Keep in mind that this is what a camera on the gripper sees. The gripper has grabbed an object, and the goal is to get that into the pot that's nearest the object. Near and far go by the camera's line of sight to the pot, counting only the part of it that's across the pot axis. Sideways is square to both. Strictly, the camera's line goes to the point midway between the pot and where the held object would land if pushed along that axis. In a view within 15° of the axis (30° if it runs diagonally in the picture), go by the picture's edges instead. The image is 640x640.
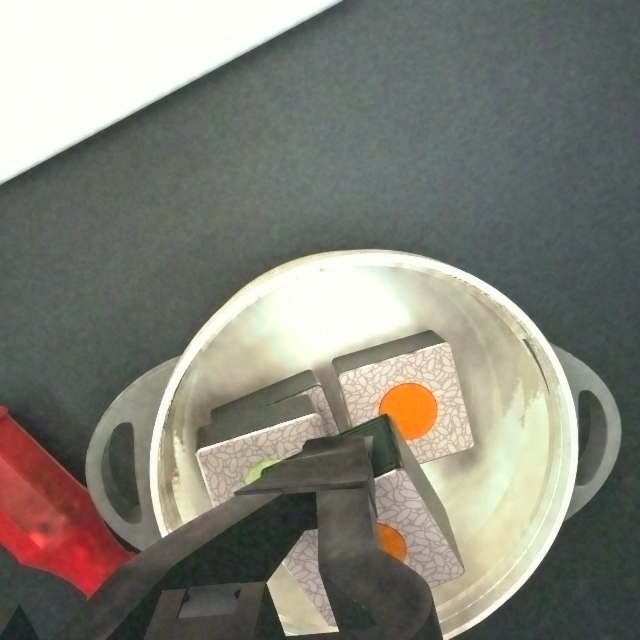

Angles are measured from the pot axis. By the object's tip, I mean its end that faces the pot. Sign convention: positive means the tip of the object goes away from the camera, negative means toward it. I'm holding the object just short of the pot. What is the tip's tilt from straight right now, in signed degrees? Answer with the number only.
-13
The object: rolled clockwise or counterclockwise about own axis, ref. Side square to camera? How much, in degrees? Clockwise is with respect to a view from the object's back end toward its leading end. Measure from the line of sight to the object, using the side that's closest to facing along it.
counterclockwise, 19 deg
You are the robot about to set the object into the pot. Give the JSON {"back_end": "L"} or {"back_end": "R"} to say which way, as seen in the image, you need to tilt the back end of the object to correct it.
{"back_end": "R"}
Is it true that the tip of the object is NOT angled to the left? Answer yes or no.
yes
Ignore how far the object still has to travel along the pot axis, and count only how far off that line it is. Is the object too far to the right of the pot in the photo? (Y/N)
N
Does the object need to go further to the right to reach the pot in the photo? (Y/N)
Y
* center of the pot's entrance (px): (371, 470)
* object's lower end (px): (354, 490)
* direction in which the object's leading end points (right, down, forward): [-0.06, -0.46, 0.89]
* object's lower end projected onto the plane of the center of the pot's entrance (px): (348, 474)
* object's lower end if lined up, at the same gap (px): (378, 485)
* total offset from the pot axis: 6.2 mm
